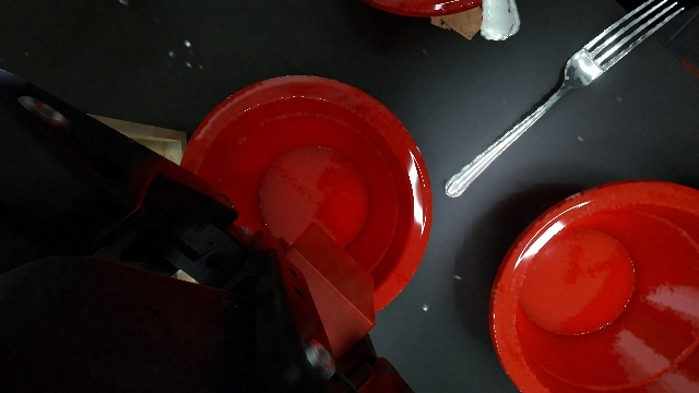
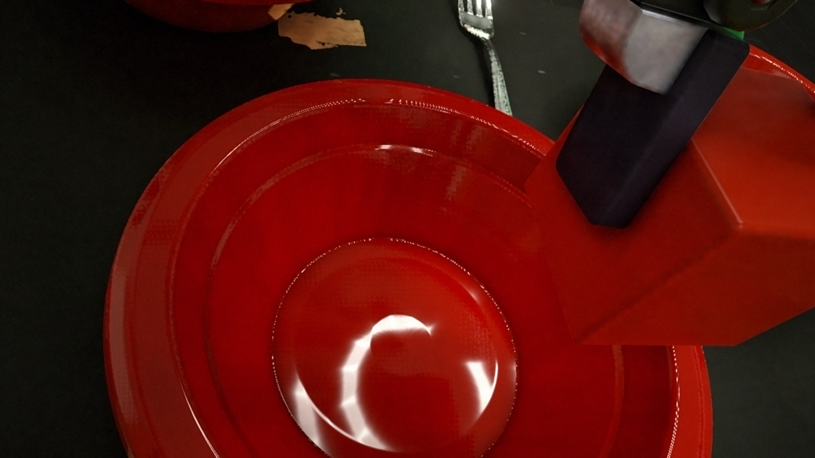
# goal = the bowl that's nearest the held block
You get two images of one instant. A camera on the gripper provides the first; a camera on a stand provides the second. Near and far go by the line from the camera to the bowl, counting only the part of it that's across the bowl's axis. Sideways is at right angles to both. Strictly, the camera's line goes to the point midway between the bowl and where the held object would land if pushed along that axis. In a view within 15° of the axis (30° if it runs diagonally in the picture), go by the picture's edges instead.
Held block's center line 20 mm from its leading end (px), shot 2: [679, 216]
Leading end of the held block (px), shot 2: [623, 262]
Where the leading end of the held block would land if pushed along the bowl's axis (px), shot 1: [324, 257]
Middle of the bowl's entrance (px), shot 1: [299, 211]
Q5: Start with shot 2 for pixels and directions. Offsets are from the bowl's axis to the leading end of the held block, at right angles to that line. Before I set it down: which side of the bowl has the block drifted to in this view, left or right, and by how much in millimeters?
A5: Right, 30 millimeters
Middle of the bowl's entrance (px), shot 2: [450, 278]
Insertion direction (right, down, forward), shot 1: [0.06, -0.12, 0.99]
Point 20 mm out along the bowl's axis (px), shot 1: [291, 217]
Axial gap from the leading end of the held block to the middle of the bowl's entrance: 31 mm
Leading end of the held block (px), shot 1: [316, 276]
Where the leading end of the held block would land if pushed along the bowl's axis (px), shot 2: [559, 315]
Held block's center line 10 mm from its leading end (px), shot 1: [312, 283]
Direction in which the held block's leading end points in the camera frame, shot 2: [-0.30, 0.56, 0.77]
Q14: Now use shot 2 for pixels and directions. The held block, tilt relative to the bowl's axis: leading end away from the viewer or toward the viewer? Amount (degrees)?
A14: 0°
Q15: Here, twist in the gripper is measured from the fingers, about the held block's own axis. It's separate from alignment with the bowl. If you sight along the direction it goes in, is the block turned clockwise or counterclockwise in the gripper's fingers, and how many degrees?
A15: Counterclockwise, 3 degrees
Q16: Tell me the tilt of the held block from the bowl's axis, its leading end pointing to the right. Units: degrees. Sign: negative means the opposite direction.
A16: 0
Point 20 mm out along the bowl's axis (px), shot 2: [477, 241]
